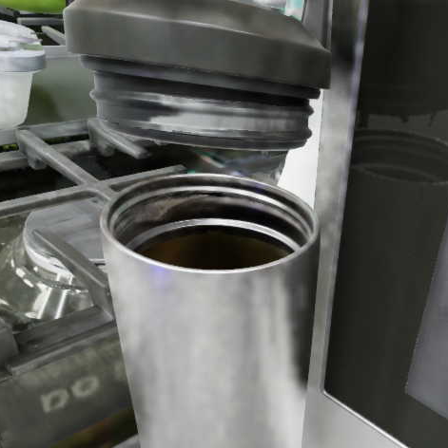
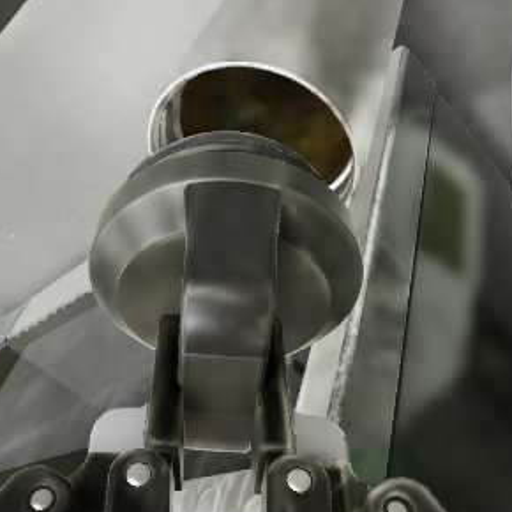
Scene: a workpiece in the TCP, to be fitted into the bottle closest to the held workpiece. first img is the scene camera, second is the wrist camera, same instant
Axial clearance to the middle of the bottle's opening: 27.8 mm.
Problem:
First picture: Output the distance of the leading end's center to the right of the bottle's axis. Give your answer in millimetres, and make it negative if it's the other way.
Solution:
-0.9
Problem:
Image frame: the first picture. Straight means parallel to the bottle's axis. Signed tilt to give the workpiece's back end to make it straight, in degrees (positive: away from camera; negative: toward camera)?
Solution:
-14°
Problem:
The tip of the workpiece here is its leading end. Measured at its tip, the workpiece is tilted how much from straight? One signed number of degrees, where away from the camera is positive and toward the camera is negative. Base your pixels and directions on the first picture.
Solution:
-14°
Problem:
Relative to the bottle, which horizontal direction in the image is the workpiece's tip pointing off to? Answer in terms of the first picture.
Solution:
Left
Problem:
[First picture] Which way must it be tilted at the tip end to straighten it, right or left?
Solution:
right
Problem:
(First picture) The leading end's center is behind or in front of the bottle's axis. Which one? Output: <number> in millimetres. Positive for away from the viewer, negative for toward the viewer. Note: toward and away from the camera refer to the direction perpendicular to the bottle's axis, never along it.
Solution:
+0.6
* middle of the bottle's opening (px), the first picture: (215, 216)
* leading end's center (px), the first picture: (208, 137)
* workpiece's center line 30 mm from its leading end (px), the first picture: (207, 32)
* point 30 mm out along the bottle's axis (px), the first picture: (211, 131)
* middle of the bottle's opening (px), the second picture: (248, 163)
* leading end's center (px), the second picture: (226, 214)
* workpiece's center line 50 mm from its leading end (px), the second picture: (220, 346)
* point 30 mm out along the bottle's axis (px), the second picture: (223, 221)
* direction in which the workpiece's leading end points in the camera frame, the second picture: [0.06, -0.74, 0.67]
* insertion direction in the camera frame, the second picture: [0.31, -0.71, 0.63]
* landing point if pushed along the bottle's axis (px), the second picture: (249, 161)
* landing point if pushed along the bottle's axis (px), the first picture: (212, 215)
